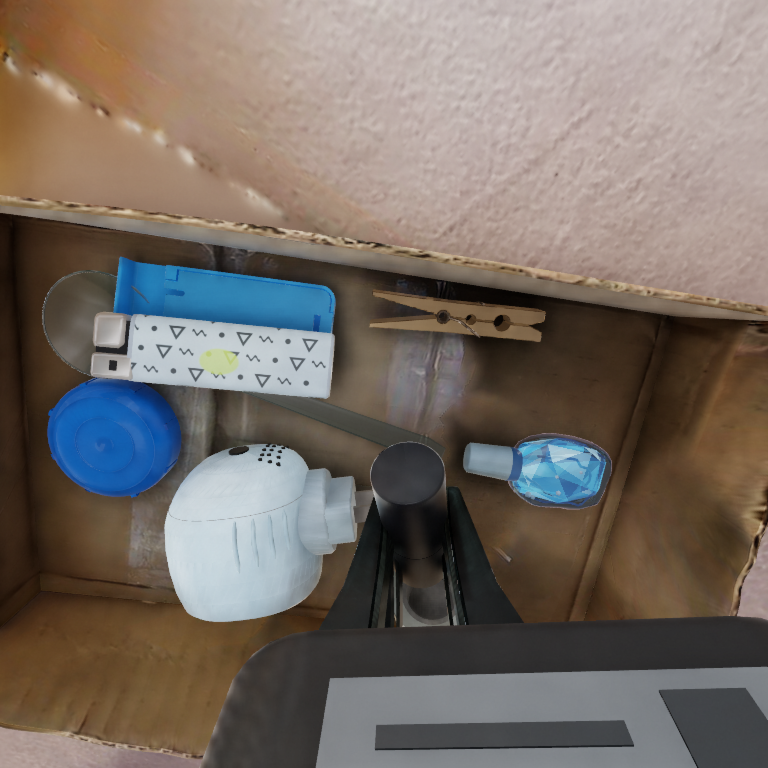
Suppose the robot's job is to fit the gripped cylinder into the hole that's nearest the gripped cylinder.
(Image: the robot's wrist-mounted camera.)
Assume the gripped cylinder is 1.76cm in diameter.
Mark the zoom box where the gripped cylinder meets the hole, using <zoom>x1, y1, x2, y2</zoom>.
<zoom>320, 440, 560, 680</zoom>
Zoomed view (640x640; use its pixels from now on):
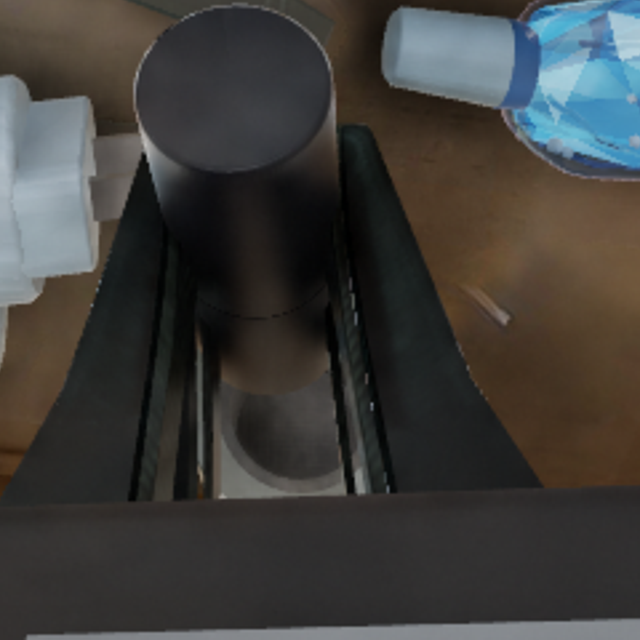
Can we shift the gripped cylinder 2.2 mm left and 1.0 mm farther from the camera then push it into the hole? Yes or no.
No. That move goes the wrong way. Shift the gripped cylinder 2.2 mm right and 1.0 mm farther from the camera. Then push it straight in.
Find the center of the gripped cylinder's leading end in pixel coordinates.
[269, 320]
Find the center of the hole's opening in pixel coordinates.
[298, 406]
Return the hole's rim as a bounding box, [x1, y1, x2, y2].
[229, 337, 368, 479]
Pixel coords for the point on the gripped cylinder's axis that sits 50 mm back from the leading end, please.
[232, 88]
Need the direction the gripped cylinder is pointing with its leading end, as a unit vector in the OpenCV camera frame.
[0.12, 0.68, 0.73]
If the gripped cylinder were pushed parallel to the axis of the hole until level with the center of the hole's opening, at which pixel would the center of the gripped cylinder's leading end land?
[283, 415]
